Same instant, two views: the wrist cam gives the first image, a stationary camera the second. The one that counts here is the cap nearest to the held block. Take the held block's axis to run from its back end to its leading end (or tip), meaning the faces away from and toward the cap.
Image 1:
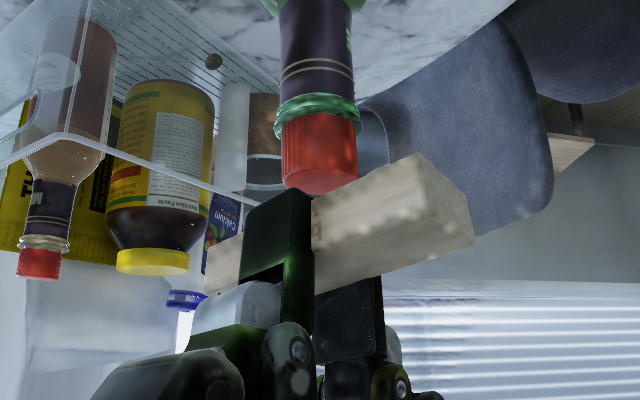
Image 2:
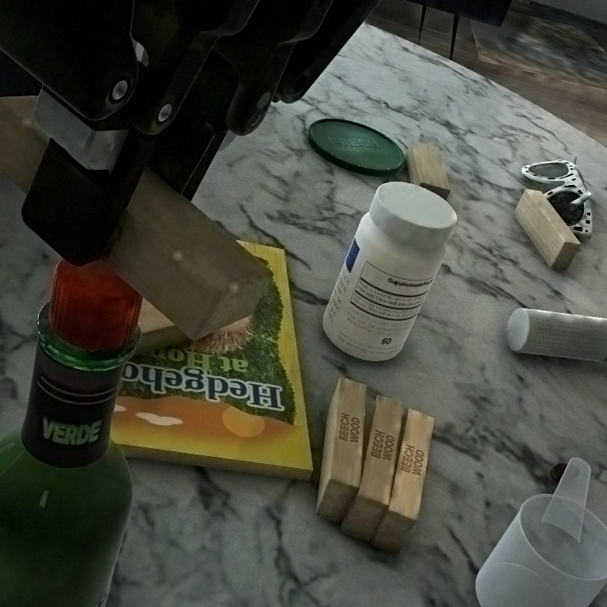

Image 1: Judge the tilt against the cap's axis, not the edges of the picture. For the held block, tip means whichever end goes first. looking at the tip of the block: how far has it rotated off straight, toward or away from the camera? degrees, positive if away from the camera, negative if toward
+13°
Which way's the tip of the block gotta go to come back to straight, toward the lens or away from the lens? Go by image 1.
Toward
